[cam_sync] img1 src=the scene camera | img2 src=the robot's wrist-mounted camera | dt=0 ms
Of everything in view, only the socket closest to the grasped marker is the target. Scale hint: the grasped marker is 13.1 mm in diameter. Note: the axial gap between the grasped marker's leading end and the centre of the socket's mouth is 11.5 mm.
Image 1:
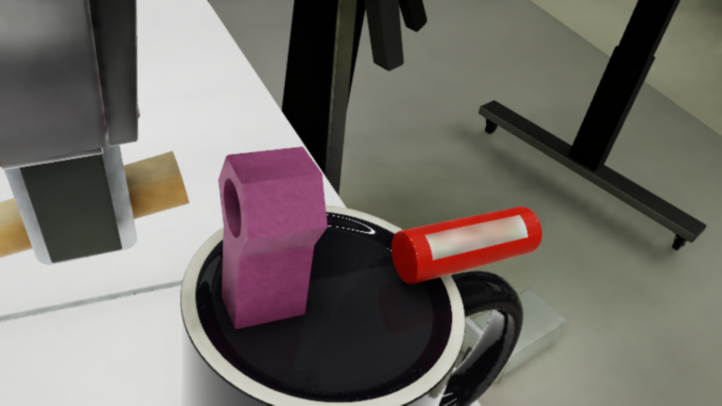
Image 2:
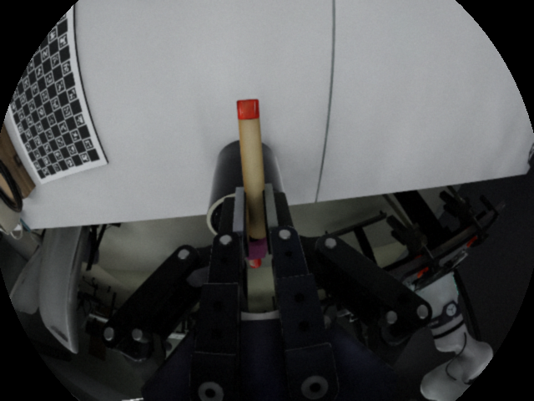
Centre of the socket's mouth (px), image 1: [232, 208]
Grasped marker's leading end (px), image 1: [180, 177]
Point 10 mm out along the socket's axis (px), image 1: [191, 213]
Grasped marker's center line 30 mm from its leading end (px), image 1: [50, 215]
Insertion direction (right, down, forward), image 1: [0.90, -0.14, 0.42]
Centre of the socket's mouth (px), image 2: [252, 233]
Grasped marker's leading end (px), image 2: [258, 232]
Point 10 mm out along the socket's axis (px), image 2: [250, 225]
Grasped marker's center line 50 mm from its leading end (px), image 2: [252, 162]
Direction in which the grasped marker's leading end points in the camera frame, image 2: [0.05, 0.84, 0.54]
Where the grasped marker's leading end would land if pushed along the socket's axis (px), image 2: [259, 241]
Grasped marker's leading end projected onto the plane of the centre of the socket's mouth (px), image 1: [227, 171]

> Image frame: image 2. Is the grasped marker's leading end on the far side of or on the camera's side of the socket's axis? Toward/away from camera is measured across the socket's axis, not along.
Camera's side

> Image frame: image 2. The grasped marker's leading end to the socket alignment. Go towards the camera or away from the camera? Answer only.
Away

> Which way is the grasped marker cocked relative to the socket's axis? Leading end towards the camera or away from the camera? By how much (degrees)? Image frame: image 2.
Towards, 12.6 degrees

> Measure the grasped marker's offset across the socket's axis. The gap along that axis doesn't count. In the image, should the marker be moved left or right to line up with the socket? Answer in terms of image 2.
Left

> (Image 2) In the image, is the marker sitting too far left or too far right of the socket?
Right
